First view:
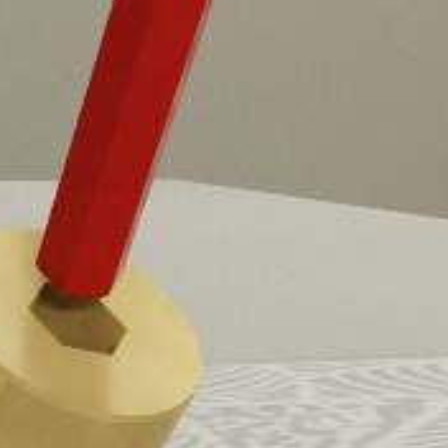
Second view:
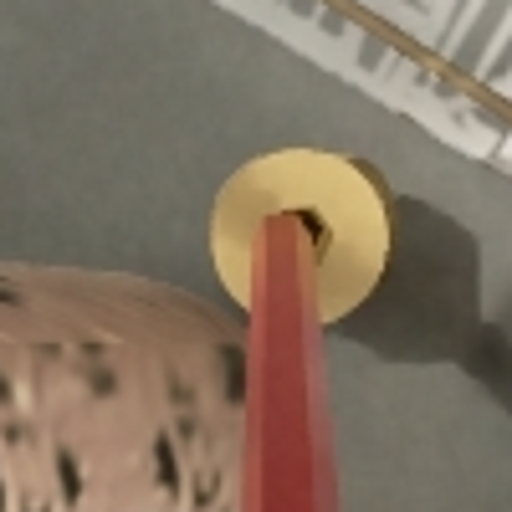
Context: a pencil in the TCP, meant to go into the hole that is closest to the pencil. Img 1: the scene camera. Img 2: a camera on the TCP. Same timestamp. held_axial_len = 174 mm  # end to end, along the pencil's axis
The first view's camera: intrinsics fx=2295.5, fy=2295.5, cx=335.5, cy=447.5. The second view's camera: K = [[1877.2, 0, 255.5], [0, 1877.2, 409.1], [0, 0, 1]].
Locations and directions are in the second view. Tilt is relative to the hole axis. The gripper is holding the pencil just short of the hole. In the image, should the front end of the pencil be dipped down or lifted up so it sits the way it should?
down
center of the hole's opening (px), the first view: [78, 319]
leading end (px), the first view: [77, 273]
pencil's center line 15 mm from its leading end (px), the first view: [122, 129]
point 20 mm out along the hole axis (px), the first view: [180, 127]
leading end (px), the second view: [282, 237]
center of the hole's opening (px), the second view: [300, 238]
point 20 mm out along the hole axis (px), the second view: [309, 244]
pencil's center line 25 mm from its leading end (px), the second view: [283, 284]
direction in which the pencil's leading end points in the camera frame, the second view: [0.01, -0.30, 0.95]
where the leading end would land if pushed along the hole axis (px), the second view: [281, 236]
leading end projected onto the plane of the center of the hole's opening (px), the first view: [64, 298]
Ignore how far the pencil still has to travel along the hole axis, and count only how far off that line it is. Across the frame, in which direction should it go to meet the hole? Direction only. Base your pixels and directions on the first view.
right
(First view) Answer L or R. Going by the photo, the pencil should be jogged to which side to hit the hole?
R
